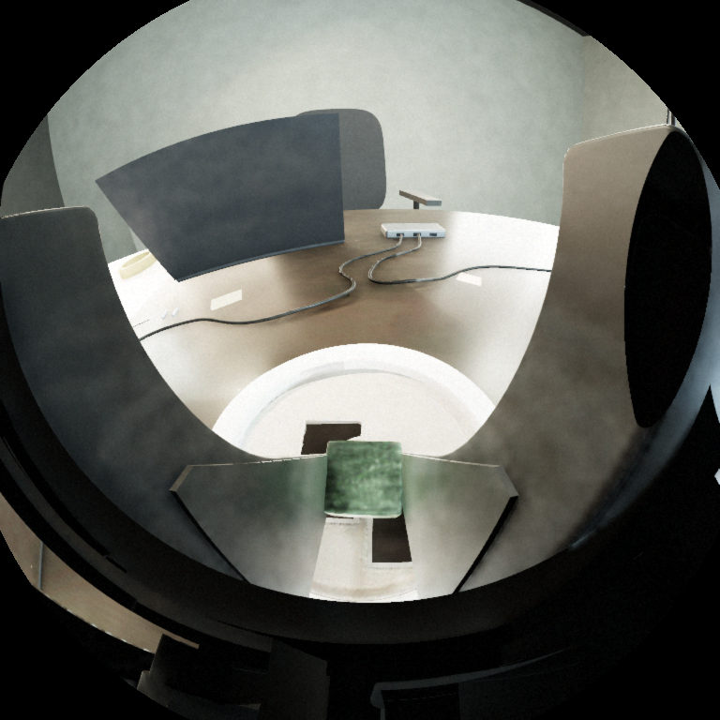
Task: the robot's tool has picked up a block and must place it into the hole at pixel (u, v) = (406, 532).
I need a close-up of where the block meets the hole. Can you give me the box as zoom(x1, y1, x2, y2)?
zoom(290, 360, 570, 640)
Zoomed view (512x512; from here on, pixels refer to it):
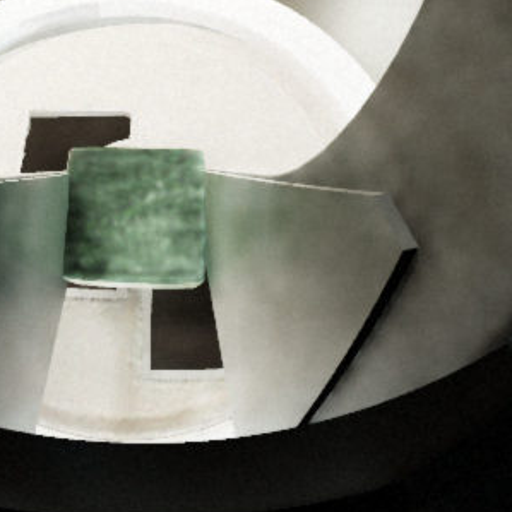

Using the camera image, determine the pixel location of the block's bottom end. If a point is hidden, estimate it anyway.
[139, 233]

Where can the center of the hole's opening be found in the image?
[212, 315]

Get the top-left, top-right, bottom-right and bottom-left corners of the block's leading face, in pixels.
[85, 178], [196, 180], [196, 288], [78, 285]

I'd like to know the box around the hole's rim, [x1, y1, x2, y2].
[140, 250, 287, 381]

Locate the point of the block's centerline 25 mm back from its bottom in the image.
[134, 216]

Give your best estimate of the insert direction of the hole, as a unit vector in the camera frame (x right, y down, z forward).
[0.03, 0.72, 0.69]

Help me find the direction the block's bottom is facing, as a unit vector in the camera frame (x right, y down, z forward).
[0.06, 0.57, 0.82]

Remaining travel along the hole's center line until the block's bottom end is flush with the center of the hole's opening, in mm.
Unclear when looking along the axis: probably 0 to 15 mm. A side view would settle it.

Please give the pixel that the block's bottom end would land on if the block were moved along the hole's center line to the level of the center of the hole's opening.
[139, 244]

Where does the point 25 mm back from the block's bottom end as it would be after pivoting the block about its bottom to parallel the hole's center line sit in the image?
[137, 195]

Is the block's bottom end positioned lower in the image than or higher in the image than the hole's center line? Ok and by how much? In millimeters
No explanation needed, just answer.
higher, 21 mm

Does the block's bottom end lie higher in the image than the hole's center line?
yes

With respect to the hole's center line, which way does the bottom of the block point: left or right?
right

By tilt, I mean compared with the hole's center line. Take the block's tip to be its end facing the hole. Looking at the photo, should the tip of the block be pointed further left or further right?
It should be pointed further left.

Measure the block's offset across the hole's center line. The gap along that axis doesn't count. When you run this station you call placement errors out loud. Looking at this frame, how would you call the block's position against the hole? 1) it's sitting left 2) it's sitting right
1

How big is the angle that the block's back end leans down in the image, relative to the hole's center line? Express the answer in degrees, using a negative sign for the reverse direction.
11

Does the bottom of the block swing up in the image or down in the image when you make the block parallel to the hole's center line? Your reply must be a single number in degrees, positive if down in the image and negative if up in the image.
11

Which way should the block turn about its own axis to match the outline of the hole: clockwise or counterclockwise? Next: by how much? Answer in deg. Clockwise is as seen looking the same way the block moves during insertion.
counterclockwise, 3°

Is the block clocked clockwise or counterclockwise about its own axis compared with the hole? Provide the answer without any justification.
clockwise
